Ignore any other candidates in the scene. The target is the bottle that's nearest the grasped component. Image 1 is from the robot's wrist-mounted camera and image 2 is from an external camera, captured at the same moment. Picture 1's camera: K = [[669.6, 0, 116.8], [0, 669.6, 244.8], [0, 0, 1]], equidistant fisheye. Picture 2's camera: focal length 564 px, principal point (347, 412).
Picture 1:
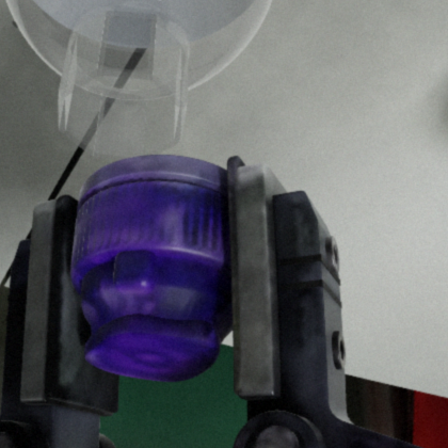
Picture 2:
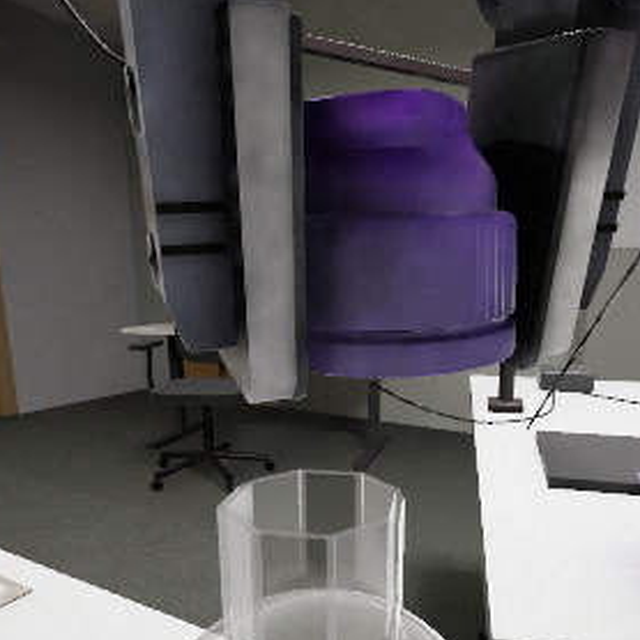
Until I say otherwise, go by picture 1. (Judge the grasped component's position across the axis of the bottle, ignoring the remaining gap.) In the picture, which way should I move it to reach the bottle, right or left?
left

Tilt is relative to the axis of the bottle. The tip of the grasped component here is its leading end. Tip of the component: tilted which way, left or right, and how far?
2° to the right

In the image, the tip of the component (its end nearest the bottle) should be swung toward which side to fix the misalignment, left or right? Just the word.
left

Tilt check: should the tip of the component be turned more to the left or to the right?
left

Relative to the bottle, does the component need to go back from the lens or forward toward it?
Back from the lens, 1 mm.

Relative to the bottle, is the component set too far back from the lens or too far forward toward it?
Too far forward toward the lens, 1 mm.

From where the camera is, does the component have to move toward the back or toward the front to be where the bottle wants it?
back

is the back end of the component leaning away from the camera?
yes

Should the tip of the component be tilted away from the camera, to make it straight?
Yes
